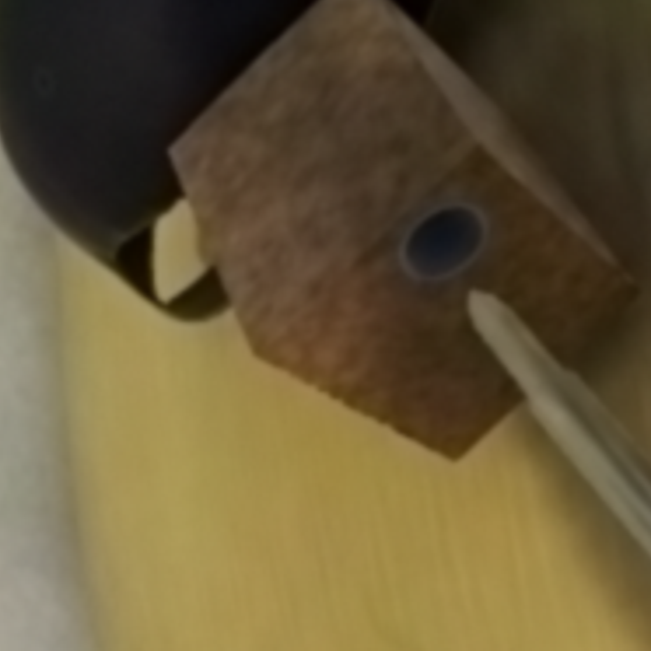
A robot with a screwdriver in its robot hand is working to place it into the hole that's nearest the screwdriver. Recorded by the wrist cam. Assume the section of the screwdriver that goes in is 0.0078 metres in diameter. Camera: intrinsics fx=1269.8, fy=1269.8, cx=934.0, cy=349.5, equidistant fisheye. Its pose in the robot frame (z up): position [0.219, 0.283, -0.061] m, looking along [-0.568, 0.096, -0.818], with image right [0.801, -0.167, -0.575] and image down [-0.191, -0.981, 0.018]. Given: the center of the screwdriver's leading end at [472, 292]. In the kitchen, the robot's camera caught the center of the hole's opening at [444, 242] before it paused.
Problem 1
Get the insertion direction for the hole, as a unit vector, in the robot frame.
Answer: [-0.60, 0.80, 0.00]
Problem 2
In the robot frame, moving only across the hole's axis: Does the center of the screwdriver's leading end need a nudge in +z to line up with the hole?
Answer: No
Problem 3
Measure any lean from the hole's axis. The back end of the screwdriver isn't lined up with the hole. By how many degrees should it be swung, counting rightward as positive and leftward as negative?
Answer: -5°
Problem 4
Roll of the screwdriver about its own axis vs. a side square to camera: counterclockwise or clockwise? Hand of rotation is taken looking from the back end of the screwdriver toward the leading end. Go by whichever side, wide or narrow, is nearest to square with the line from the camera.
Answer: Counterclockwise
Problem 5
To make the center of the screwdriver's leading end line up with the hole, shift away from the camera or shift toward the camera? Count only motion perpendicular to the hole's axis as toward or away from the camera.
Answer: Away
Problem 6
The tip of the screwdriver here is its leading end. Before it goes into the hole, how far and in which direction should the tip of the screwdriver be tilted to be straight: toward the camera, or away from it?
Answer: 2° away from the camera
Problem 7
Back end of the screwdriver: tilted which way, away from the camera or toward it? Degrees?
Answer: Away from the camera, 2°
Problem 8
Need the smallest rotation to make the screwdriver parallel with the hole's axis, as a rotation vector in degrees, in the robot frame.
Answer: [-4, -3, -2]
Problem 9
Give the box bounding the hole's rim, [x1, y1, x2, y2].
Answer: [405, 207, 482, 276]
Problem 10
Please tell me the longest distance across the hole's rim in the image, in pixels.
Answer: 86 px
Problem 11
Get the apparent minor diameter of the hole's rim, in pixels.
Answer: 58 px
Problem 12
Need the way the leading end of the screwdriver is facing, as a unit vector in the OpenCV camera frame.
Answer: [-0.68, -0.63, 0.37]
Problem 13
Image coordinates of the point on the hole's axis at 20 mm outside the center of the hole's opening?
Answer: [499, 328]
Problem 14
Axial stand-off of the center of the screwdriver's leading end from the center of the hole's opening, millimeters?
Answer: 16 mm
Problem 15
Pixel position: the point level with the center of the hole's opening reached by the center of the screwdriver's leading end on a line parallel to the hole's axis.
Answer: [429, 224]
